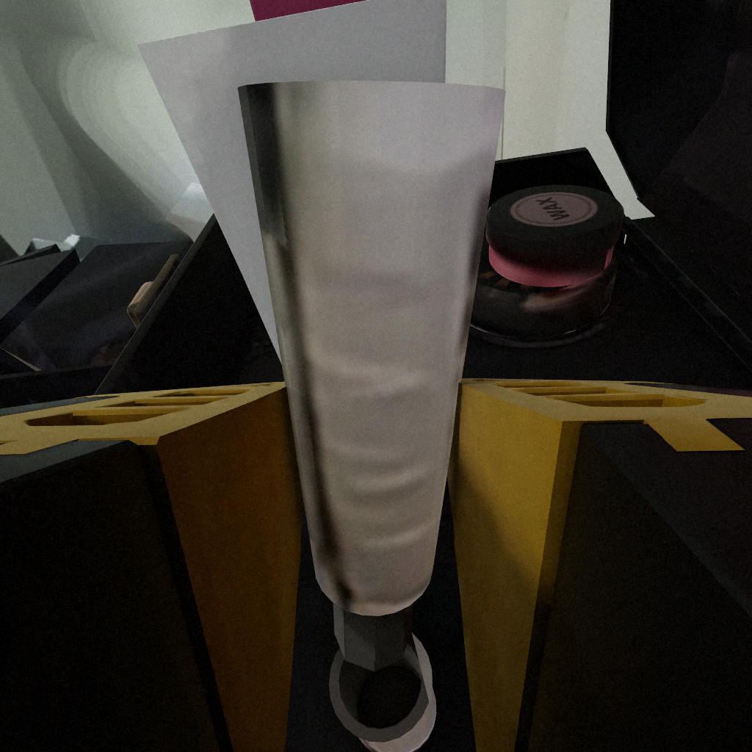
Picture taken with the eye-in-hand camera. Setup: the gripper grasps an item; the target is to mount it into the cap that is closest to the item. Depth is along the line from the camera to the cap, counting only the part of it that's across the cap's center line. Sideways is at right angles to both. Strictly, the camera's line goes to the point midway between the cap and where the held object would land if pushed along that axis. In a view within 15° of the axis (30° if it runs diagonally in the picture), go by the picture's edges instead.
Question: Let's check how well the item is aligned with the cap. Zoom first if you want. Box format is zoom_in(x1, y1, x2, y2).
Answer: zoom_in(200, 362, 590, 752)
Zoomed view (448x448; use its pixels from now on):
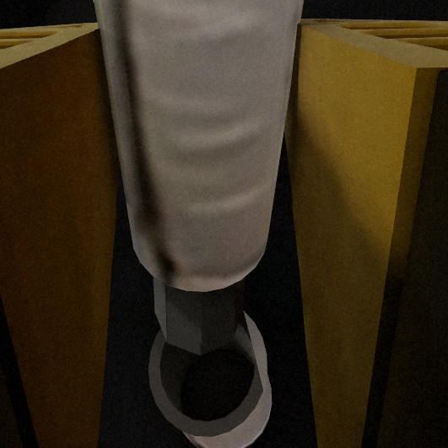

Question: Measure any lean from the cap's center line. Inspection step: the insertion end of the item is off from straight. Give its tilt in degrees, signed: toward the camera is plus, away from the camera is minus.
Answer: 9.1°

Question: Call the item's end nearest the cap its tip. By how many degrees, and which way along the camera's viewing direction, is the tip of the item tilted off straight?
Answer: 9.1° toward the camera

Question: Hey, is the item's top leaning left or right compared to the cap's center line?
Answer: right

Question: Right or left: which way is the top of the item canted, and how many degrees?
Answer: Right, 13.4 degrees

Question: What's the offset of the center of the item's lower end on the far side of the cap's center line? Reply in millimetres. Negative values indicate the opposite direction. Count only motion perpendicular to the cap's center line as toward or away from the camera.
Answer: 6.8

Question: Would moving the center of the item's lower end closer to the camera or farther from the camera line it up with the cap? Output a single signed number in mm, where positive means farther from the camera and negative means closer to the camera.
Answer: -6.8
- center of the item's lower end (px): (199, 311)
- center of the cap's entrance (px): (207, 362)
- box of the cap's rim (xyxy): [160, 311, 255, 420]
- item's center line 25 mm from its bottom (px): (199, 222)
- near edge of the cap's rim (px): (228, 415)
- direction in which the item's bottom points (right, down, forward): [0.00, 0.88, 0.47]
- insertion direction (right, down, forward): [0.15, 0.74, 0.65]
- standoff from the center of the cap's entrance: 6.5 mm
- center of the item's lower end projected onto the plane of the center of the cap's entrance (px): (203, 323)
